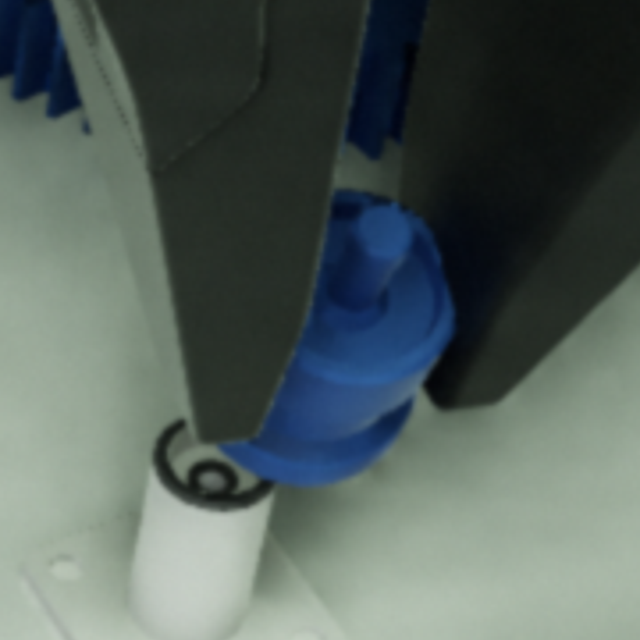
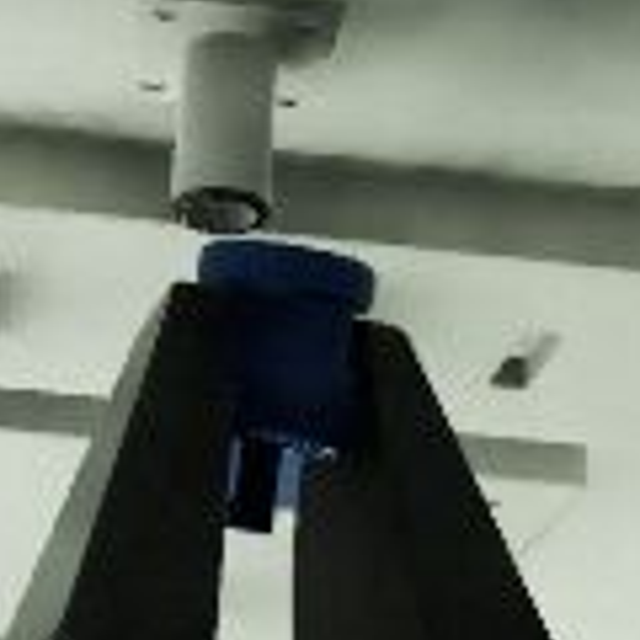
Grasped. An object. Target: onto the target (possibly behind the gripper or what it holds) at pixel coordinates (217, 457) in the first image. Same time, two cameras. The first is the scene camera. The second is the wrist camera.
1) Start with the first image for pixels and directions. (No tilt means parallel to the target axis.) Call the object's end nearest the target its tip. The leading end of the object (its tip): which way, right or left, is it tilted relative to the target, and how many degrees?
Left, 7°
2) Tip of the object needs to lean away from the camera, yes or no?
No
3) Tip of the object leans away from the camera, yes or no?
Yes
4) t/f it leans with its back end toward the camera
true
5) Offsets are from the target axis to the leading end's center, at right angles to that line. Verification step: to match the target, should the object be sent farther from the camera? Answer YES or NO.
NO
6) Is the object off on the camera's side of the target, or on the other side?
the other side
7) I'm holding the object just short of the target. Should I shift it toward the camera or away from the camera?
I should shift it toward the camera.
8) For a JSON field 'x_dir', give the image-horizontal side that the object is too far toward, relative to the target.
right
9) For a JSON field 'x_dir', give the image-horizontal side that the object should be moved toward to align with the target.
left
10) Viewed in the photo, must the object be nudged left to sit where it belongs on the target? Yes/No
Yes
